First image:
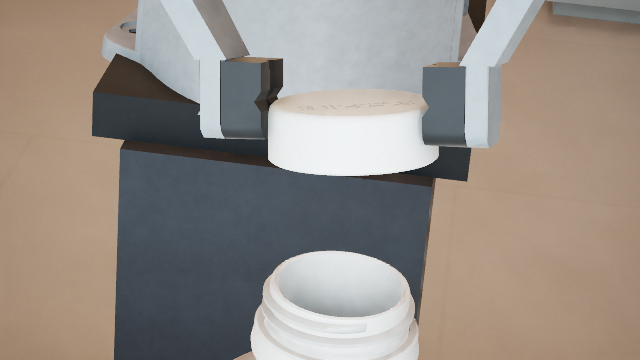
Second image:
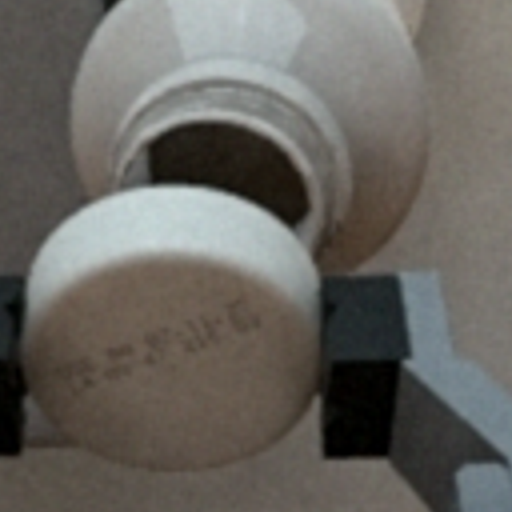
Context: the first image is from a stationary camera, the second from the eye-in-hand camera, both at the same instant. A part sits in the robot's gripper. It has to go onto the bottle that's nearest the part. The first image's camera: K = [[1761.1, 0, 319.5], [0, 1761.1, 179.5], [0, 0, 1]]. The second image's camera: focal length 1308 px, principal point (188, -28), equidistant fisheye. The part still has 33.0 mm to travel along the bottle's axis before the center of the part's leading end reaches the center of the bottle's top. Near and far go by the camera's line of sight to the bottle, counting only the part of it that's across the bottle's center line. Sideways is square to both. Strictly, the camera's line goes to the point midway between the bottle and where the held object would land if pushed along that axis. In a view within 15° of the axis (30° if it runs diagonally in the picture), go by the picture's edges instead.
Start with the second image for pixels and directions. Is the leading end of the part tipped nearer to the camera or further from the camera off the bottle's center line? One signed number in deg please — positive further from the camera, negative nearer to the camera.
-8.2

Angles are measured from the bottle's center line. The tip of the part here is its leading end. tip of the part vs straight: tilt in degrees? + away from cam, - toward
-8.2°

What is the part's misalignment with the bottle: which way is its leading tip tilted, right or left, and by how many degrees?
Left, 12.3 degrees

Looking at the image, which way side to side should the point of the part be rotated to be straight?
Right

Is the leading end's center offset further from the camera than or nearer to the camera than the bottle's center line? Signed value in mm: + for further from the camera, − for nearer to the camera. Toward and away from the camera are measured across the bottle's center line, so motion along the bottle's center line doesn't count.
0

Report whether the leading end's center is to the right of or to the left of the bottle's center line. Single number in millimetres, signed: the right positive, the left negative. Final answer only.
0
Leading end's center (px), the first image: (353, 157)
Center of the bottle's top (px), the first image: (340, 283)
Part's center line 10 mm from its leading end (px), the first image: (352, 114)
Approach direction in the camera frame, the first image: [-0.08, 0.89, 0.44]
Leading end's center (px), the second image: (174, 307)
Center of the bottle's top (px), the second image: (214, 214)
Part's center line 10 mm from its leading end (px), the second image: (172, 356)
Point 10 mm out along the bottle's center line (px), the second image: (204, 240)
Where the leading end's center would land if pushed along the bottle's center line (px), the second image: (212, 214)
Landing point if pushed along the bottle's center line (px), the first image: (341, 283)

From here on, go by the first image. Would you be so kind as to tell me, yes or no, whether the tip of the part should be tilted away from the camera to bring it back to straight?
Yes

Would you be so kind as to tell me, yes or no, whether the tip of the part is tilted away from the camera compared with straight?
No
